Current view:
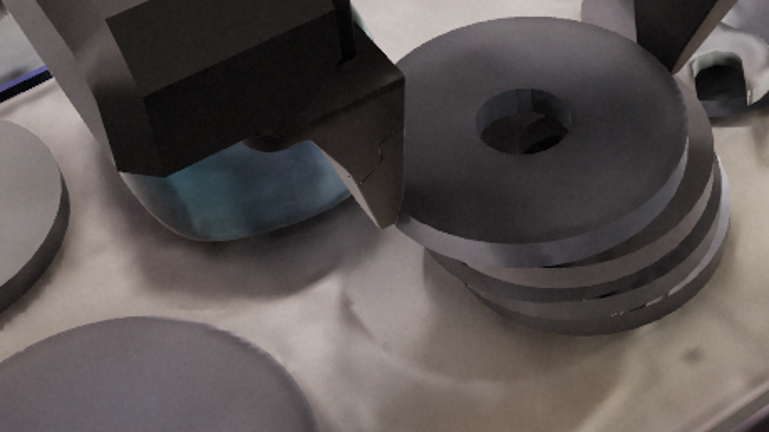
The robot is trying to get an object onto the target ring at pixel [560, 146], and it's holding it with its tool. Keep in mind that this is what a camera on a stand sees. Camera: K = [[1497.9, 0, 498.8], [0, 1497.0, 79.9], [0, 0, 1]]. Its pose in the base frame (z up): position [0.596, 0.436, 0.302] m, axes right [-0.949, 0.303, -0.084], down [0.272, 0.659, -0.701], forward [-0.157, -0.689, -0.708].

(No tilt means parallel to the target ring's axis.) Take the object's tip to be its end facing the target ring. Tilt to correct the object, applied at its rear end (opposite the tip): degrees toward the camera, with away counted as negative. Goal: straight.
3.3°
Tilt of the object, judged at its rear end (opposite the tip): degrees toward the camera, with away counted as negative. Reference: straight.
-3.3°
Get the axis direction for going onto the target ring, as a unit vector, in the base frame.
[0.00, 0.00, -1.00]
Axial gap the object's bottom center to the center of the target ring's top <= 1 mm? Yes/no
no
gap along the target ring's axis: 17 mm
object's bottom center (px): [524, 144]
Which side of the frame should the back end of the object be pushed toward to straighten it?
Left
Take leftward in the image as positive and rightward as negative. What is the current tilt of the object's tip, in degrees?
1.6°
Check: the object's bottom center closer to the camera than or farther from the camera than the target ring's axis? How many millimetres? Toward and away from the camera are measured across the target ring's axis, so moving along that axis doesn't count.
closer, 14 mm
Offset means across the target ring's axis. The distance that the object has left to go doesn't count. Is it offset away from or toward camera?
Toward
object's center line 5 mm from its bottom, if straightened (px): [523, 130]
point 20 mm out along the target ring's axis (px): [556, 89]
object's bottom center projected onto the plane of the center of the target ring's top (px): [529, 194]
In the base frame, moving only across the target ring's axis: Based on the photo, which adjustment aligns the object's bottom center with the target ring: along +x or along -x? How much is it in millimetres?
-x, 12 mm
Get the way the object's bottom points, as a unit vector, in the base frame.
[0.04, 0.05, -1.00]
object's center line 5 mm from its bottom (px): [523, 129]
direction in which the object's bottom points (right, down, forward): [0.06, 0.74, 0.67]
